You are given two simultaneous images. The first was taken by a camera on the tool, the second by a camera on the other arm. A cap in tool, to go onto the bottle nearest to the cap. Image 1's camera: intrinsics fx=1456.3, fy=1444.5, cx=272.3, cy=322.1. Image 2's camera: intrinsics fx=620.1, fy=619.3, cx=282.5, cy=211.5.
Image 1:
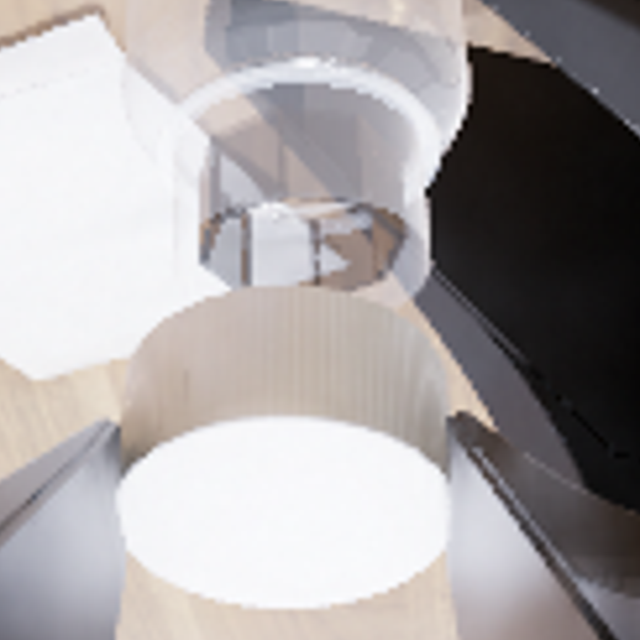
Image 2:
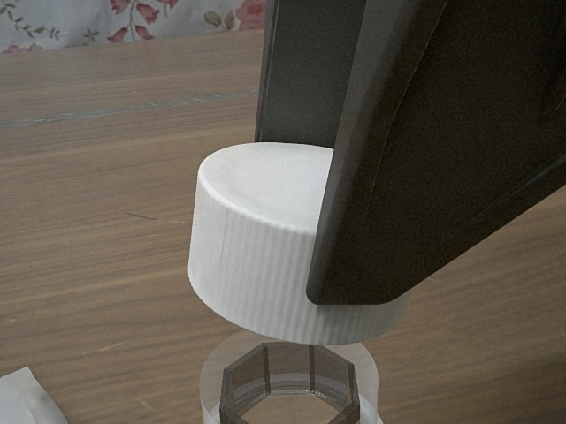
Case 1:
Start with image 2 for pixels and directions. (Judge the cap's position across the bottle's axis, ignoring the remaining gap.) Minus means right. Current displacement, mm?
-2.4 mm

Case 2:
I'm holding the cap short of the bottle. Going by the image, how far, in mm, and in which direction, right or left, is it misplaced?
2.4 mm, right

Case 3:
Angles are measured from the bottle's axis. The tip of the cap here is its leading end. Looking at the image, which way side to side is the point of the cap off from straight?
Left

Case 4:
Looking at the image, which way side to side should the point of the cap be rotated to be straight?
Right

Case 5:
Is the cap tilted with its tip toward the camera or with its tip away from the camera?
It's tilted 3° with its tip toward the camera.

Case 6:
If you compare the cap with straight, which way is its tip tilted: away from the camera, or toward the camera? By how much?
Toward the camera, 3 degrees

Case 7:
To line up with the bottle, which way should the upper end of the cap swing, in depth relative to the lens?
Toward the lens

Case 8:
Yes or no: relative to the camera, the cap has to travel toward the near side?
Yes

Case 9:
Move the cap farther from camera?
No
